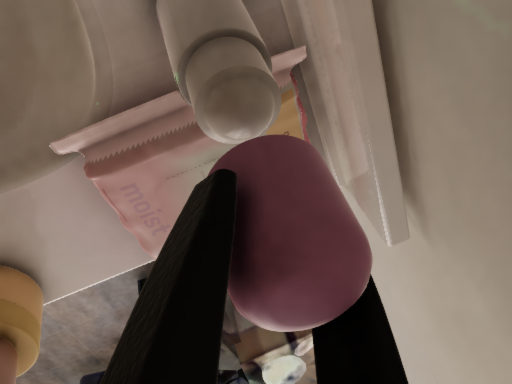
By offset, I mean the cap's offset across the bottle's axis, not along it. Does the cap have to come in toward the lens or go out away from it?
in

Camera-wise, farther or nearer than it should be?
Farther

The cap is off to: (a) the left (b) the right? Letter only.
a

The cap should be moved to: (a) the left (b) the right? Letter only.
b

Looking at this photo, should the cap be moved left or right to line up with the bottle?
It should be moved right.
